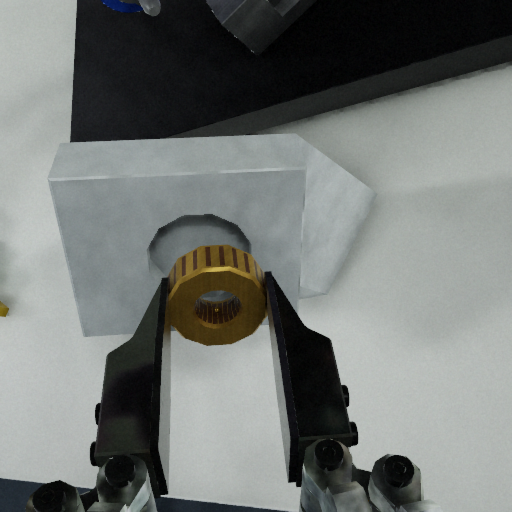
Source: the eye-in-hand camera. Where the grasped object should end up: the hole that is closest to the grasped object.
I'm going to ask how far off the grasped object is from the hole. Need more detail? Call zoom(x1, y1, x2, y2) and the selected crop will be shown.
zoom(110, 130, 320, 340)
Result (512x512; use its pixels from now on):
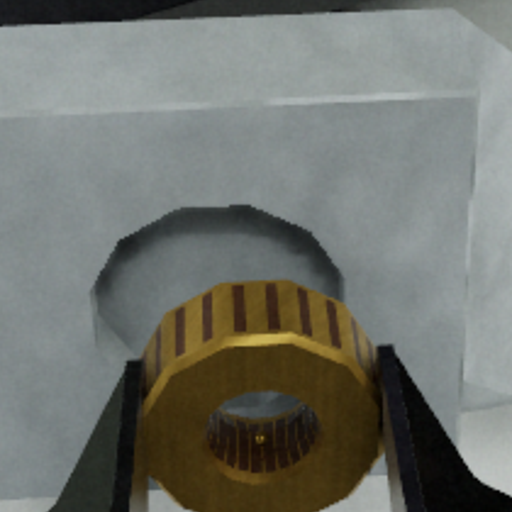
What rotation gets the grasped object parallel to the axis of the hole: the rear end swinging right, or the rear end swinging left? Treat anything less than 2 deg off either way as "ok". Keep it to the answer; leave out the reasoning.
ok
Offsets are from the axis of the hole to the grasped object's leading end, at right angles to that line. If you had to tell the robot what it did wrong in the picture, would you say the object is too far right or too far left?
I'd say it's too far right.
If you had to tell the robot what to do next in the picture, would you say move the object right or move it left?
I'd say move it left.
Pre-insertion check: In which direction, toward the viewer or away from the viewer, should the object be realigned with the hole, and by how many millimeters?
Away from the viewer, 4.6 mm
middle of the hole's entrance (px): (219, 312)
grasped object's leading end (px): (258, 373)
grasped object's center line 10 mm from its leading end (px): (261, 427)
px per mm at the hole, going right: 7.6
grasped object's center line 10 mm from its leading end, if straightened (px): (262, 428)
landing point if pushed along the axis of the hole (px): (251, 282)
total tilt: 1.3 deg
